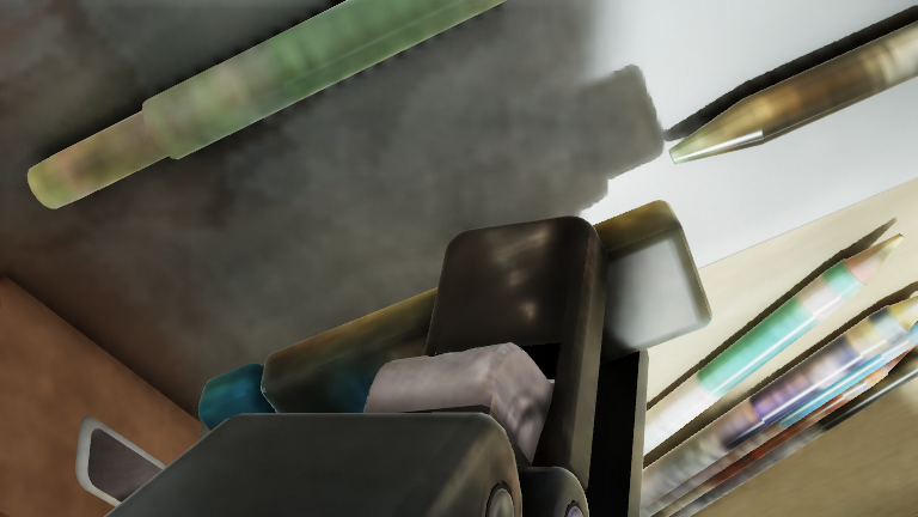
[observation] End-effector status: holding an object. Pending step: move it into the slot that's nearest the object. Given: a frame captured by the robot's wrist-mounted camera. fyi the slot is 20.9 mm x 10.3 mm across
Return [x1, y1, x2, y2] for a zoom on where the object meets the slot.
[0, 57, 460, 517]
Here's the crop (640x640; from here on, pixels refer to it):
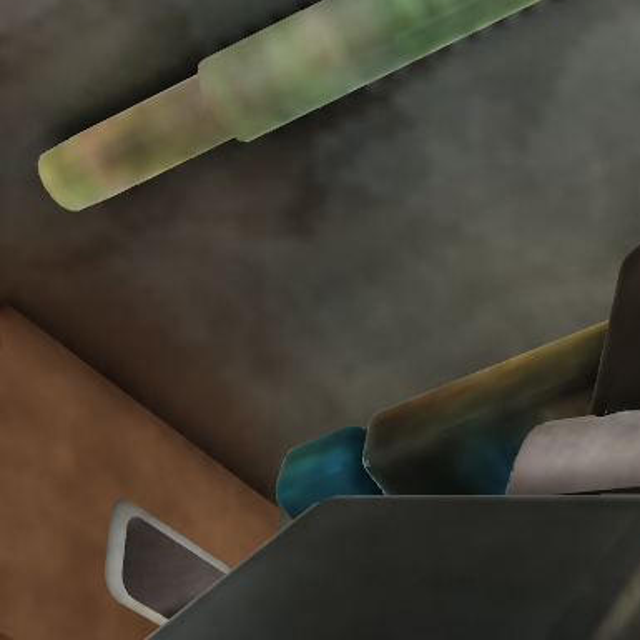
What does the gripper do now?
Twist the object 16° counterclockwise, as seen from its rear end. Then push it straight in.
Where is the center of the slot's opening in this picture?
x=186, y=587
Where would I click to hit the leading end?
x=318, y=529
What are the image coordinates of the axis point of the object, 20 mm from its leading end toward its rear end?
x=476, y=469
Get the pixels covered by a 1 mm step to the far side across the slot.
5.1
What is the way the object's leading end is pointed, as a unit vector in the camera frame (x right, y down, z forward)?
[-0.91, 0.37, 0.17]
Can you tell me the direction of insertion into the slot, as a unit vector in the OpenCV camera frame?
[-0.90, 0.40, 0.16]
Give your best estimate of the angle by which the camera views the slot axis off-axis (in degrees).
57°
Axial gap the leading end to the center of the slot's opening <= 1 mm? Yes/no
no
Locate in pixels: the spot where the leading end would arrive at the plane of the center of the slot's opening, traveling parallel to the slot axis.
x=184, y=586
